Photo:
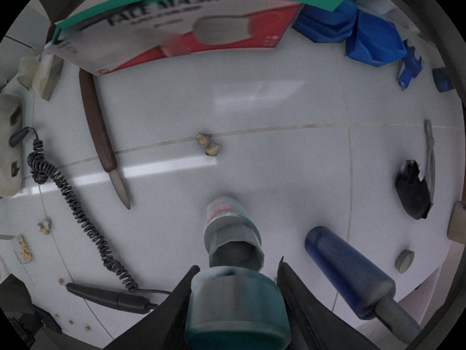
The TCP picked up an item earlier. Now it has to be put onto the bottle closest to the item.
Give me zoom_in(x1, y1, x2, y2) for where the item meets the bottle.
zoom_in(150, 170, 330, 350)
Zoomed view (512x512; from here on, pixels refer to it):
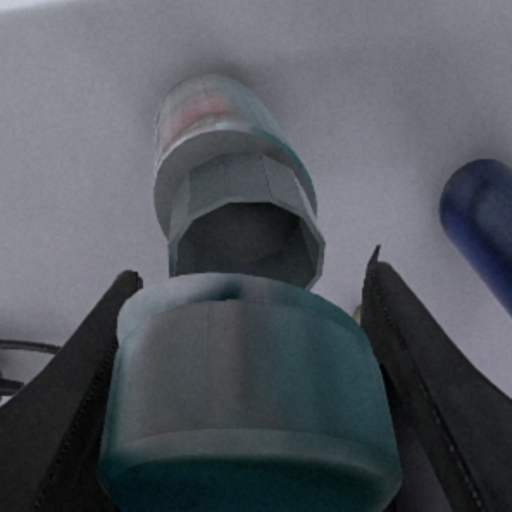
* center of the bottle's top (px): (247, 263)
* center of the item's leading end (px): (245, 364)
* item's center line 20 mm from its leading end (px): (237, 486)
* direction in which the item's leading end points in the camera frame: [0.06, -0.33, 0.94]
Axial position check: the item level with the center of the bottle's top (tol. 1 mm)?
no
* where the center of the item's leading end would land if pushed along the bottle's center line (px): (234, 261)
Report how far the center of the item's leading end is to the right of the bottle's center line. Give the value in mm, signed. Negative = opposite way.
-2.4
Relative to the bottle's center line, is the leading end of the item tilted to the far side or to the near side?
near side
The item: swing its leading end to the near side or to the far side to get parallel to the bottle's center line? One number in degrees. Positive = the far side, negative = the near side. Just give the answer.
11
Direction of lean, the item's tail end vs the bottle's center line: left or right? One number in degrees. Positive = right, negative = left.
-8
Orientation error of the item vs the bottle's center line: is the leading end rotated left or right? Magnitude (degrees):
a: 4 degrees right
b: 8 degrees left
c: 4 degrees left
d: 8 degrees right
d
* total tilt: 13 degrees
